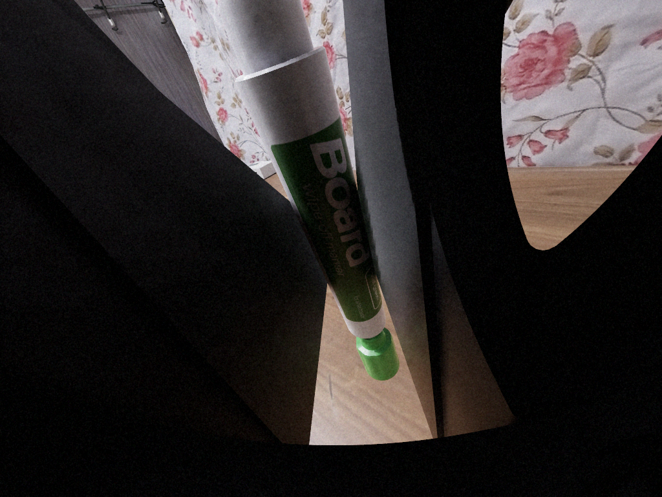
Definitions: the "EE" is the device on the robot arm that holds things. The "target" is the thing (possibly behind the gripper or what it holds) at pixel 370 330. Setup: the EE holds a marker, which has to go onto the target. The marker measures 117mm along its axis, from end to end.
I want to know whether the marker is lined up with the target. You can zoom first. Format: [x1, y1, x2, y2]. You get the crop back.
[300, 260, 430, 390]
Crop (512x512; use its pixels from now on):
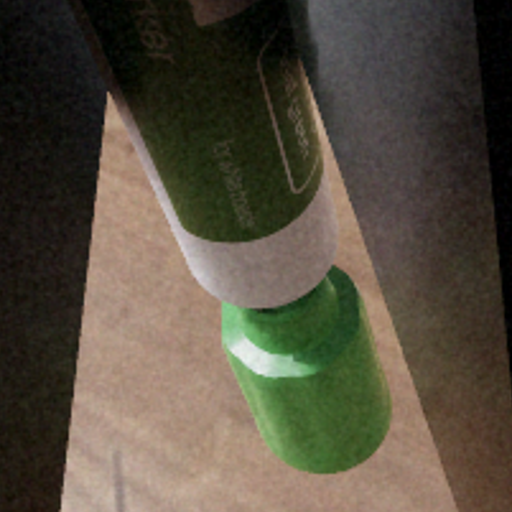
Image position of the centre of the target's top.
(276, 276)
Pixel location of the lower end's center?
(261, 236)
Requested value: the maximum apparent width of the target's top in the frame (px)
94
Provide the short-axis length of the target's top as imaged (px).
80
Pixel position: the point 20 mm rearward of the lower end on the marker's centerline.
(225, 130)
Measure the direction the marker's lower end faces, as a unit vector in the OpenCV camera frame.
[0.27, 0.71, 0.65]
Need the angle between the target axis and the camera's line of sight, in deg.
37
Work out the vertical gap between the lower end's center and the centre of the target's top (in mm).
5
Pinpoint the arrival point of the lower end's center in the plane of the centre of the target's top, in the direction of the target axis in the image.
(270, 262)
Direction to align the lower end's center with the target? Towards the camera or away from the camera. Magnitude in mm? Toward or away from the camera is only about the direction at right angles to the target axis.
2 mm towards
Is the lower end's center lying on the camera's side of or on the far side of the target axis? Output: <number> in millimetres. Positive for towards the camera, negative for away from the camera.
-2
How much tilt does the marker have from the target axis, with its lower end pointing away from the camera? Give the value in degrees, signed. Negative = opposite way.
8
